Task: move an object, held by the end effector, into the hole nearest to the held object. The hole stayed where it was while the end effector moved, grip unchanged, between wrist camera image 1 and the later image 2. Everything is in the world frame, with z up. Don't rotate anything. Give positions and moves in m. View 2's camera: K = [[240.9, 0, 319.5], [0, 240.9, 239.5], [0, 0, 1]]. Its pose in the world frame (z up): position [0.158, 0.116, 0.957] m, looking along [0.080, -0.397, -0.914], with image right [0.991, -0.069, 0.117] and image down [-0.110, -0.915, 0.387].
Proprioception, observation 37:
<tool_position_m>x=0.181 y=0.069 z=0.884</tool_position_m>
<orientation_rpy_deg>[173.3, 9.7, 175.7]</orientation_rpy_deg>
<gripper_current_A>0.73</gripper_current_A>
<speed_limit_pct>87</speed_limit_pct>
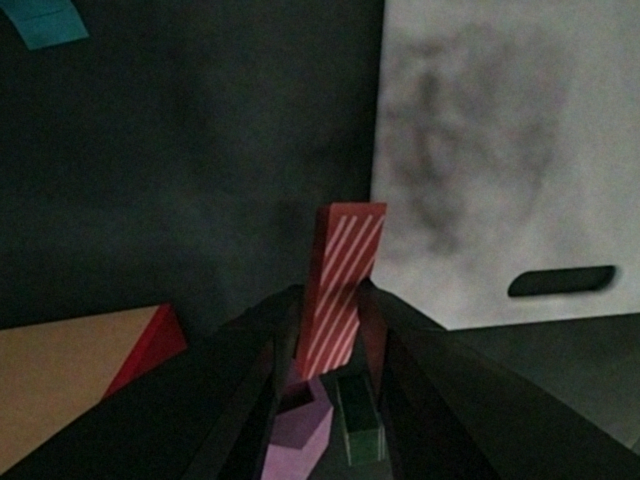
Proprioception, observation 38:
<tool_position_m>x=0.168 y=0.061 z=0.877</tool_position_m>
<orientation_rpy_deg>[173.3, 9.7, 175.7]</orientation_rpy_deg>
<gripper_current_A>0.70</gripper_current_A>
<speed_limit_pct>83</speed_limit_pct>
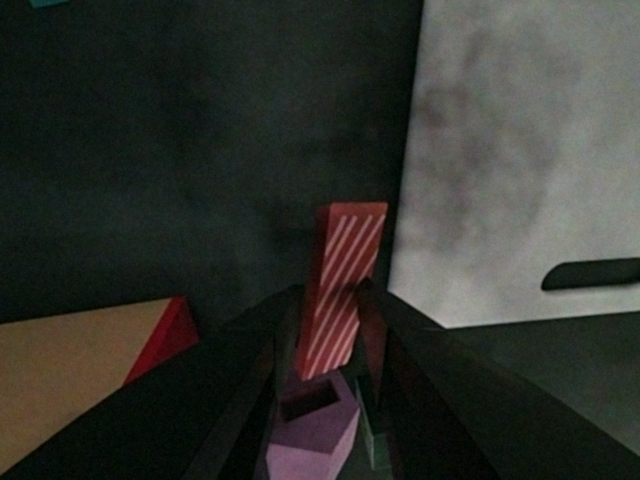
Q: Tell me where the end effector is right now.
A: x=0.168 y=0.061 z=0.877

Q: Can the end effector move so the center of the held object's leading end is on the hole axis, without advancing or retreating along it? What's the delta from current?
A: x=-0.005 y=0.001 z=0.001

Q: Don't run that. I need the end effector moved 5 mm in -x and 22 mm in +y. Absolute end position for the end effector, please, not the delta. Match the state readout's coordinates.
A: x=0.163 y=0.083 z=0.877
